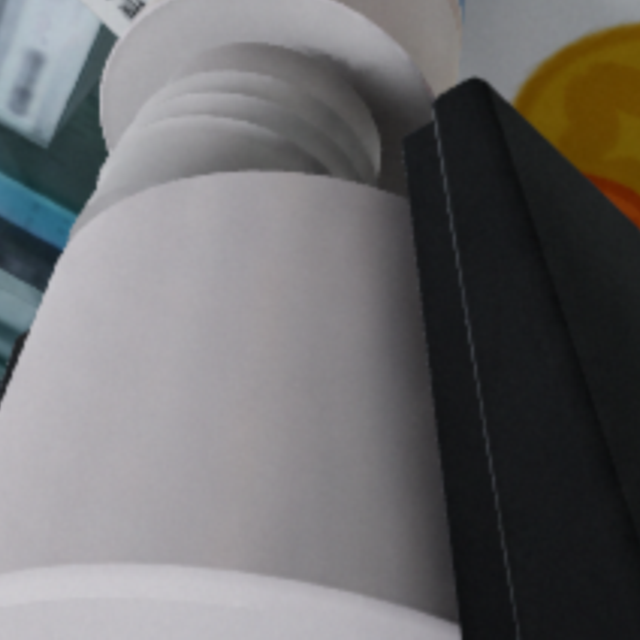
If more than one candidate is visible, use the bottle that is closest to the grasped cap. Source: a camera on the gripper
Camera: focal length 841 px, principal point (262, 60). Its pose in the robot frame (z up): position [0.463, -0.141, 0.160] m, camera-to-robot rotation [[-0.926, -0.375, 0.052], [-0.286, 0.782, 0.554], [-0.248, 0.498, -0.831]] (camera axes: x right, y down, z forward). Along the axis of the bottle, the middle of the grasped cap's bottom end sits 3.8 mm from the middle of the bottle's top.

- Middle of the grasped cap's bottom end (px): (289, 343)
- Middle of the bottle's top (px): (200, 297)
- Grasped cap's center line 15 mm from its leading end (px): (267, 532)
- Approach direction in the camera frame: [0.25, -0.50, 0.83]
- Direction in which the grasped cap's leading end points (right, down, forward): [0.12, -0.60, 0.79]
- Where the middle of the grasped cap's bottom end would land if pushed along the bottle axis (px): (298, 310)
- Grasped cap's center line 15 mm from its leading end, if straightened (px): (240, 514)
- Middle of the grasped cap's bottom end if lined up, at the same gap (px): (187, 329)
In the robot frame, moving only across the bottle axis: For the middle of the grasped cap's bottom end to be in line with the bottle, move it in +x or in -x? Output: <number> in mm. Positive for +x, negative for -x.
8
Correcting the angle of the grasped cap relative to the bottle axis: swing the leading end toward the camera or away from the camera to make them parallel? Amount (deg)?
4.2° away
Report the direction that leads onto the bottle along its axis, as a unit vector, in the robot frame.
[0.00, 0.00, -1.00]
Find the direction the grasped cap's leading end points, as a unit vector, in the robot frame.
[0.15, -0.06, -0.99]
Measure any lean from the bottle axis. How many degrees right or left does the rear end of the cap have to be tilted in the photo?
8.6° left.
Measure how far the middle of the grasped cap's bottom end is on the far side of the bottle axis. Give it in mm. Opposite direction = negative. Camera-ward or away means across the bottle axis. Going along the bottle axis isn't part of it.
-3
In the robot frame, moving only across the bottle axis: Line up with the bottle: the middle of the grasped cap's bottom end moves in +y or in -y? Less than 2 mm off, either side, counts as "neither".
+y
